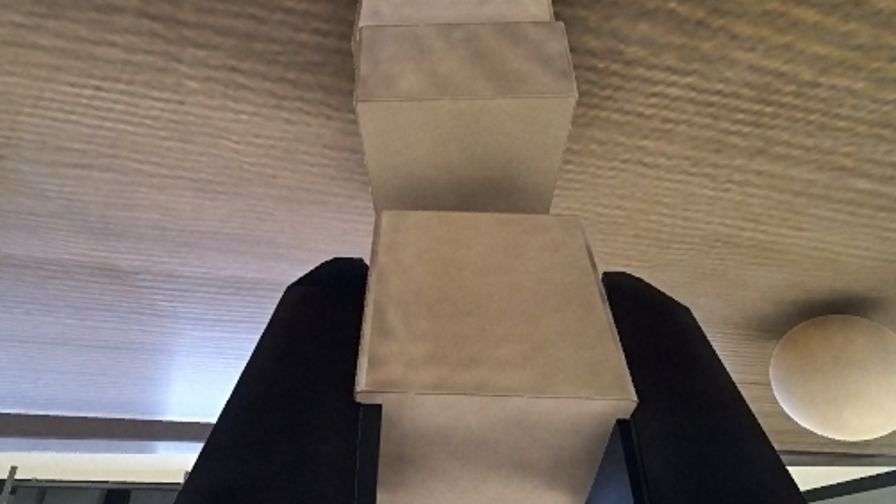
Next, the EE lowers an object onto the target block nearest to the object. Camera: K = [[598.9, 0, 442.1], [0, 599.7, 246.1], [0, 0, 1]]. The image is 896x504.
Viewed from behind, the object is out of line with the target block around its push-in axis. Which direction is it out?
Clockwise
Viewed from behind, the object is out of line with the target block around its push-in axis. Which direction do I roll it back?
Counterclockwise
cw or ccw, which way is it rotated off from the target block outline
cw
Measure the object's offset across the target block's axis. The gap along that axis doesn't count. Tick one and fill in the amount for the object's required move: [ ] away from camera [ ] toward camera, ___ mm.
Away from camera, 2.4 mm
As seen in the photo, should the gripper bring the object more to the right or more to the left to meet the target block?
It should bring it more to the left.
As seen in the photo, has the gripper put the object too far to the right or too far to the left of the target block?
It has put it too far to the right.
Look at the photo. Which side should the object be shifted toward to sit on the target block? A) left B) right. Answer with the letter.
A
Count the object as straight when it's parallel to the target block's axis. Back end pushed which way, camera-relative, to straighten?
Away from the camera.
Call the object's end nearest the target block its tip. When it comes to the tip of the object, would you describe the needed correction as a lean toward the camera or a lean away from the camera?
Toward
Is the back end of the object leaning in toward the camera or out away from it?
toward
